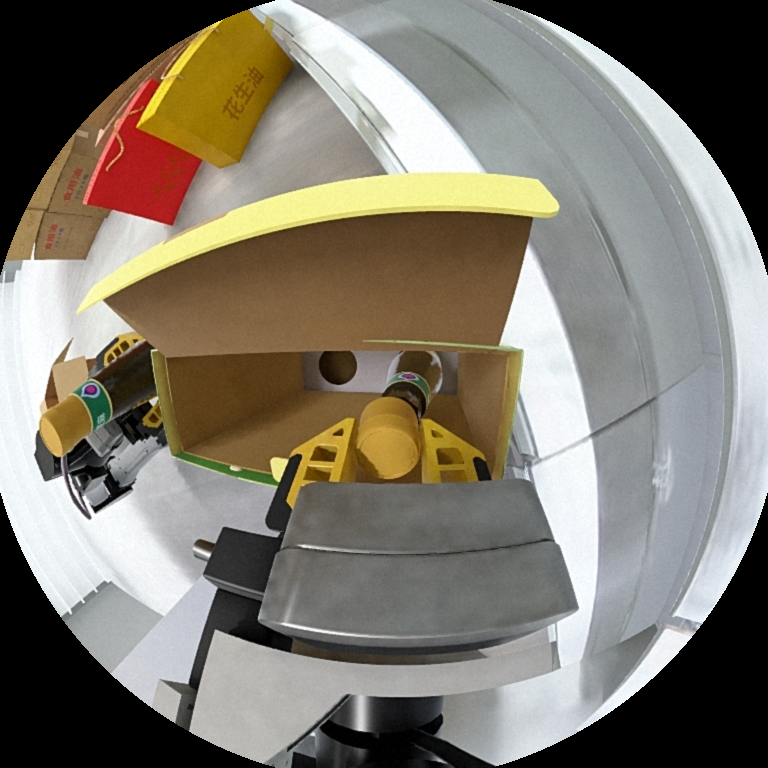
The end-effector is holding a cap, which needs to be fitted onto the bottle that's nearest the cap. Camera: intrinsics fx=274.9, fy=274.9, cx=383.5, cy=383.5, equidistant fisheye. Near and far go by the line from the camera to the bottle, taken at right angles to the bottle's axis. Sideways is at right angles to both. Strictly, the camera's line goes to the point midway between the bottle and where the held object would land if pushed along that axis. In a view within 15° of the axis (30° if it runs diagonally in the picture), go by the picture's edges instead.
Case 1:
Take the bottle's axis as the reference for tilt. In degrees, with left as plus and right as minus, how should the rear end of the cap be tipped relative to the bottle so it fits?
+10.1°
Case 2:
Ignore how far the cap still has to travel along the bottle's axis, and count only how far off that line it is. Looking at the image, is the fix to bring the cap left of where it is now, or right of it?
The fix is to bring it right.
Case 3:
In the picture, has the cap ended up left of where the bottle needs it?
Yes
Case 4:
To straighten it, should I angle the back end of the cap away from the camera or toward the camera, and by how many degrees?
Toward the camera, 3.1 degrees
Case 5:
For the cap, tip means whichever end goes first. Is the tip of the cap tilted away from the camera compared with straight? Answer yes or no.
no
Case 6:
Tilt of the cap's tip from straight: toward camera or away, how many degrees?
Toward, 3.1°
